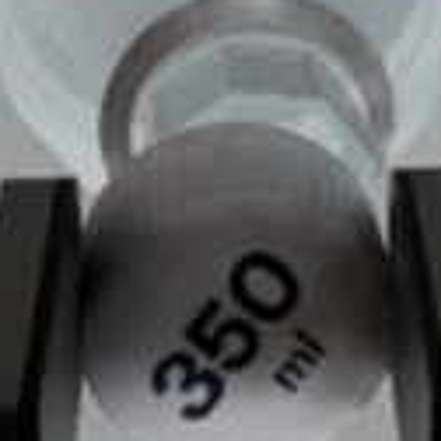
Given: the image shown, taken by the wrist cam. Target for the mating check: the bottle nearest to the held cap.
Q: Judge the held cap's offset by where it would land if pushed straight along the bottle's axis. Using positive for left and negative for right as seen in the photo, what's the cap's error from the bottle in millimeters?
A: +4 mm
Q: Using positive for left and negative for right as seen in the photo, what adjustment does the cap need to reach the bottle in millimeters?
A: -4 mm
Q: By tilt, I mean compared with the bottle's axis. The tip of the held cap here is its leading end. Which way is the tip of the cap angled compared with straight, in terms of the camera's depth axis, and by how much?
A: Away from the camera, 3°
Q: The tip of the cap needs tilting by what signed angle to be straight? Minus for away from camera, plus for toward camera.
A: +3°
